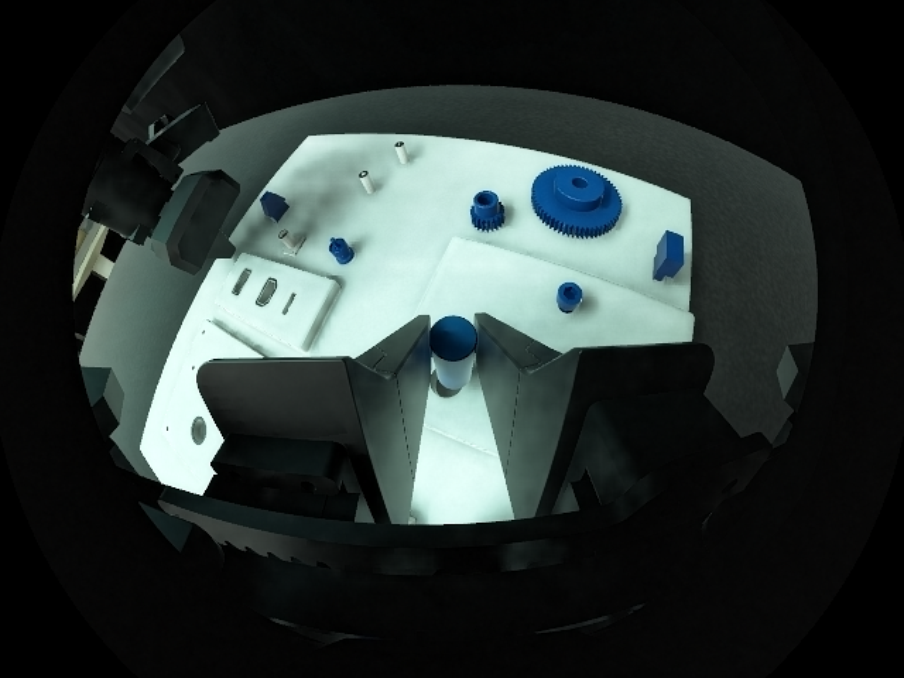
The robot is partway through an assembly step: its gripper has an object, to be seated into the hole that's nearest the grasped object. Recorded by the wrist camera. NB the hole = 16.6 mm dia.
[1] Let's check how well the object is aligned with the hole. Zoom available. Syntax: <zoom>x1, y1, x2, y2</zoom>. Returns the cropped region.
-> <zoom>380, 290, 530, 440</zoom>
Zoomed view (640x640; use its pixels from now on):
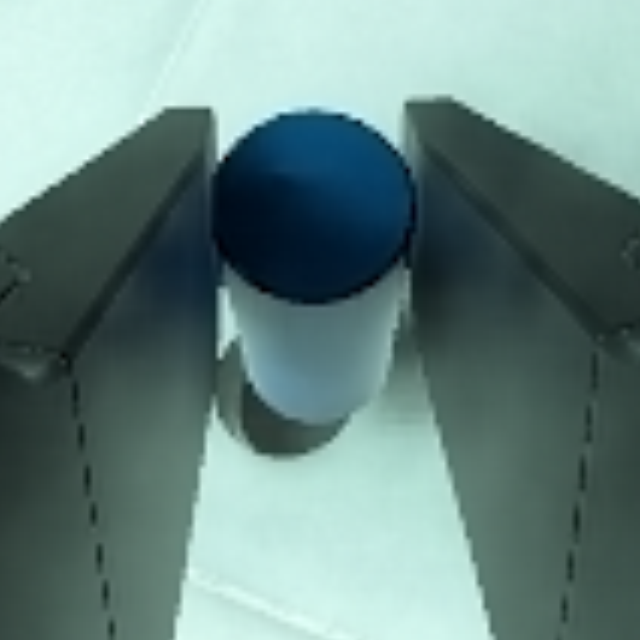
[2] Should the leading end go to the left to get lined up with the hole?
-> Yes
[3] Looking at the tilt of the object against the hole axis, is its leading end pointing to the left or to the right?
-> Left
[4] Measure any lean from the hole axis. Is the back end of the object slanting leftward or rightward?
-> It slants rightward.
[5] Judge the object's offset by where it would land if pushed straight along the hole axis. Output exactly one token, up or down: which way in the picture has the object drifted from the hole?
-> up
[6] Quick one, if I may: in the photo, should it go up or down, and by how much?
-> Down, 2 mm
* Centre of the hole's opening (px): (284, 385)
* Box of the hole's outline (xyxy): [213, 315, 357, 457]
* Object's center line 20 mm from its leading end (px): (315, 305)
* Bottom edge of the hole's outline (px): (284, 457)
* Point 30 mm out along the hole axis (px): (226, 322)
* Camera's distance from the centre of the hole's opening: 15.7 cm
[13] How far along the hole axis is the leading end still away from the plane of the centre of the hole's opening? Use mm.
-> Unclear at this size: probably 0 to 15 mm. A closer look would settle it.
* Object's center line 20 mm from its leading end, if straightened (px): (283, 307)
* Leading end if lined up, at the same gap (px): (271, 371)
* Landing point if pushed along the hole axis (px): (328, 368)
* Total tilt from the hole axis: 9 deg
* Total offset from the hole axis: 5 mm
